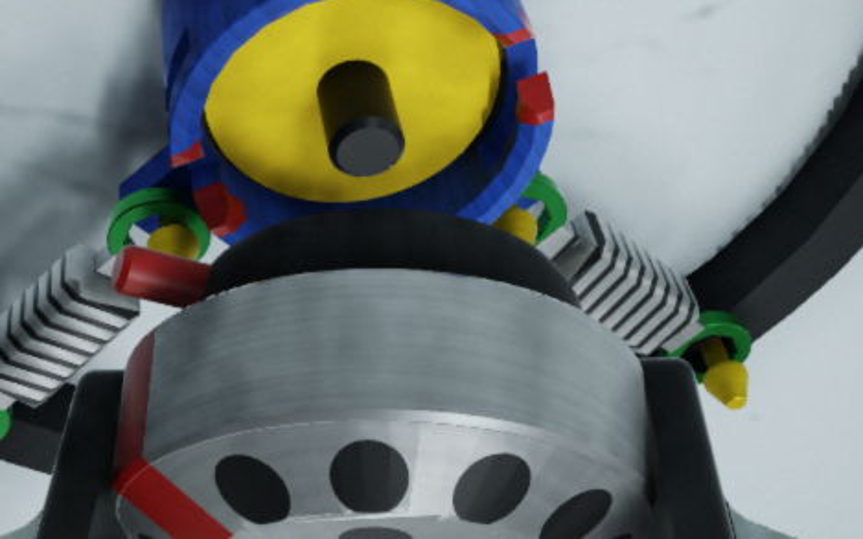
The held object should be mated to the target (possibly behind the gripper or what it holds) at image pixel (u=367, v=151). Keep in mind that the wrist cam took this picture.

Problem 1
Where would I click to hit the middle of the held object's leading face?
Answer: (382, 303)
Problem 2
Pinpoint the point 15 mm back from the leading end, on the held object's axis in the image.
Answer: (382, 412)
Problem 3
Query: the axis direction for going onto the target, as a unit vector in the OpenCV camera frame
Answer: [-0.13, -0.64, 0.76]
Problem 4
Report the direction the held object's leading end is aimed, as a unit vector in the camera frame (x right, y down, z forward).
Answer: [0.03, -0.83, 0.55]
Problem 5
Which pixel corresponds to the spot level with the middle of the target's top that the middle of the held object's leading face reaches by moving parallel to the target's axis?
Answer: (340, 109)
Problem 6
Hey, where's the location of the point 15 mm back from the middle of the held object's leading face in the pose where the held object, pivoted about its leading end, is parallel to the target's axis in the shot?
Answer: (402, 393)
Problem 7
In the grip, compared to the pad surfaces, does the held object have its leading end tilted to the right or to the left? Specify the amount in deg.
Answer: 0.3° right
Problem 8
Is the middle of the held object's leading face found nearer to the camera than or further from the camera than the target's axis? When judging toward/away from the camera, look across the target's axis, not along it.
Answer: Nearer
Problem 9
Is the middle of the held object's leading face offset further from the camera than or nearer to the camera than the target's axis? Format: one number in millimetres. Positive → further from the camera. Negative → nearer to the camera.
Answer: -9.3
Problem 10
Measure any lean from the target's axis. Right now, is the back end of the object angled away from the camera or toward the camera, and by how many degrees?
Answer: Away from the camera, 14.4 degrees
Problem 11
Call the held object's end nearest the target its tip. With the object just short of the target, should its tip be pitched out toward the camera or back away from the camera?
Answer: Back away from the camera
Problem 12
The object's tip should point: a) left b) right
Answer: a
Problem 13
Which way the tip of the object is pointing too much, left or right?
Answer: It points too much to the right.
